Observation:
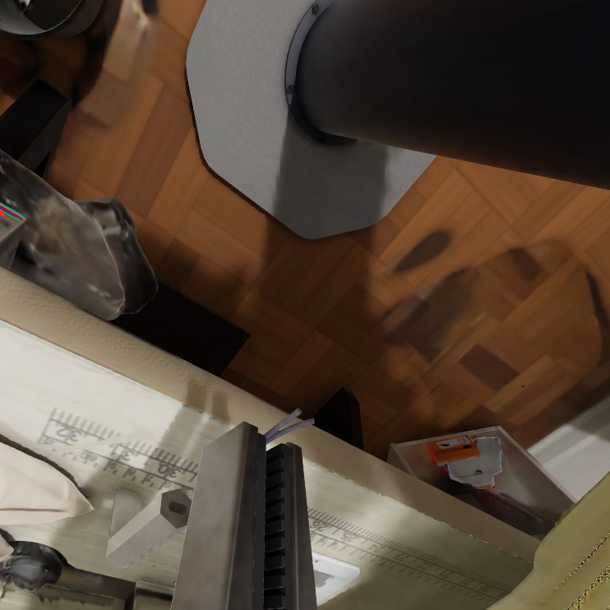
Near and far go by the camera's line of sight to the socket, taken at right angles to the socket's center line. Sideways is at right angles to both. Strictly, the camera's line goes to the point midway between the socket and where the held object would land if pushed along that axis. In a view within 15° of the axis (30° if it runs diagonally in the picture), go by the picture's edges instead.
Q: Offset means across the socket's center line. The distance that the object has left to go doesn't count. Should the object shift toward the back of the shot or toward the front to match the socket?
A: Toward the back
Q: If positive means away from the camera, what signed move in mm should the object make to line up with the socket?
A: +2 mm
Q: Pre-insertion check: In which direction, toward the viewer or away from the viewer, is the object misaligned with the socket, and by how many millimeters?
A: Toward the viewer, 2 mm
